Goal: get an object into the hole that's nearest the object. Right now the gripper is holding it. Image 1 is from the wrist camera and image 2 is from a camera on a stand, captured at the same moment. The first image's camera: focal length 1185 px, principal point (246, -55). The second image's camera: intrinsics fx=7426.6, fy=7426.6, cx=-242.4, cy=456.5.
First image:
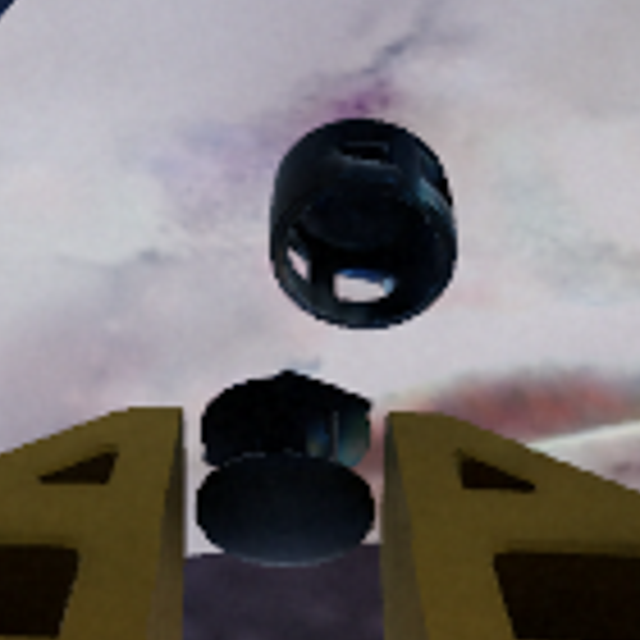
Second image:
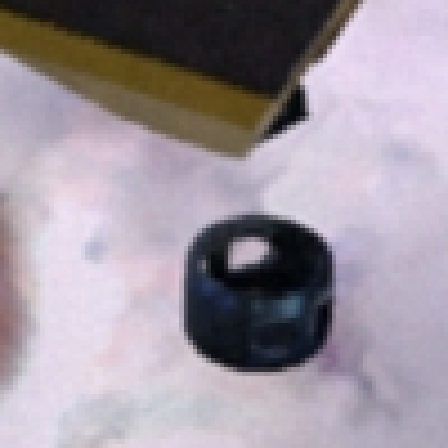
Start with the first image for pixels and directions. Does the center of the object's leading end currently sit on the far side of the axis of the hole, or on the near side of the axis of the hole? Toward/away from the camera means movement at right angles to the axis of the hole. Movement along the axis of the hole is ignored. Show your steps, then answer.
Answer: The first image: leading end at (285, 425), hole at (363, 259)
The second image: leading end at (248, 111), hole at (260, 256)
Let g be the gap along the axis, d the offset away from the first image's camera, and s the offset to the right in the first image
s ≈ -6.2 mm
In the first image it looks 12.2 mm out along the axis: 0.62 g + 0.79 d + 0.04 s = 12.2
In the second image it looks -2.4 mm across the axis (right is positive): -0.94 d - 0.35 s = -2.4
Solving: g = 13.9 mm, d = 4.9 mm
Answer: far side
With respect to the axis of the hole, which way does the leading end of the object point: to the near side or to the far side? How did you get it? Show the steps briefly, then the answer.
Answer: If it were straight, the object would be seen about 45° from end-on
It's seen about 57° from end-on
Its back end leans 57 - 45 = 12° to the far side, so its leading end points to the near side
Answer: near side
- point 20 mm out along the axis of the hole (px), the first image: (370, 440)
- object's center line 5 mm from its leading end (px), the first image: (284, 487)
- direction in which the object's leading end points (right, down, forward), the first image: [0.03, -0.58, 0.81]
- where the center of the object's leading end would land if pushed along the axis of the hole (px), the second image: (241, 214)
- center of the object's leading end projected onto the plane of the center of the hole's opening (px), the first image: (290, 302)
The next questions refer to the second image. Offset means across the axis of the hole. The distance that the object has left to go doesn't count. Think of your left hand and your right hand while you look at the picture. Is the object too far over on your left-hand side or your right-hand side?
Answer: It's too far over on the left-hand side.
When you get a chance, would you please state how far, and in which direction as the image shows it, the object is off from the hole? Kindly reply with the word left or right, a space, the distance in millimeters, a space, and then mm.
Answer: left 2.3 mm
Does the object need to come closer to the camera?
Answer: Yes.
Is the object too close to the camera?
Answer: No.
